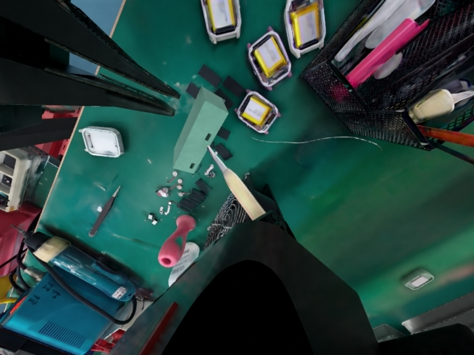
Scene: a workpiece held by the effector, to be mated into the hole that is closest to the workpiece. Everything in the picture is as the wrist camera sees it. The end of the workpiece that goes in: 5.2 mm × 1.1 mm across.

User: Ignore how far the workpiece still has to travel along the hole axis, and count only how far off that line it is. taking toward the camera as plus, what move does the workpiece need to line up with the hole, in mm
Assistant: +6.4 mm
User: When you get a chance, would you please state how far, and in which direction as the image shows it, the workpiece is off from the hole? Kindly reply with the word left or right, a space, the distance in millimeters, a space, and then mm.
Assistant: left 1.8 mm
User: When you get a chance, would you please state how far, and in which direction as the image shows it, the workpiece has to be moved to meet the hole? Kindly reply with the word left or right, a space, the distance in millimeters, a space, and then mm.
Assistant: right 1.8 mm
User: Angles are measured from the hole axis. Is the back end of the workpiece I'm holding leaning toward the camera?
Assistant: No.
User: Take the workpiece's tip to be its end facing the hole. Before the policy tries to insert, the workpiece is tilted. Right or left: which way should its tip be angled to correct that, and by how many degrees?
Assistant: Right, 19 degrees
